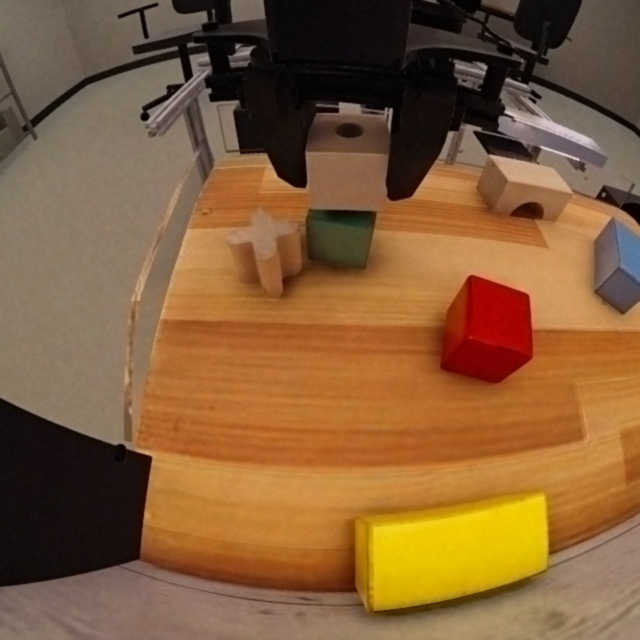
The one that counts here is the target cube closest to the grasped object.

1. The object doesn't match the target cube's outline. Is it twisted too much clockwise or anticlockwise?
anticlockwise
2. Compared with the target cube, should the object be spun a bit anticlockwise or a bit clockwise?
clockwise
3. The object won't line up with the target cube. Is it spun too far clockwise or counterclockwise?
It's spun 10° too far counterclockwise.
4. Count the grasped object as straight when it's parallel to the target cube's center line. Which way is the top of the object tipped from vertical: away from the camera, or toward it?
toward
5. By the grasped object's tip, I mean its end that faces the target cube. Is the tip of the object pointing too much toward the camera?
No
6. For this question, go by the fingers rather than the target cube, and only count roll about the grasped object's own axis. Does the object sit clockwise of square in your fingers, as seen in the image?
No
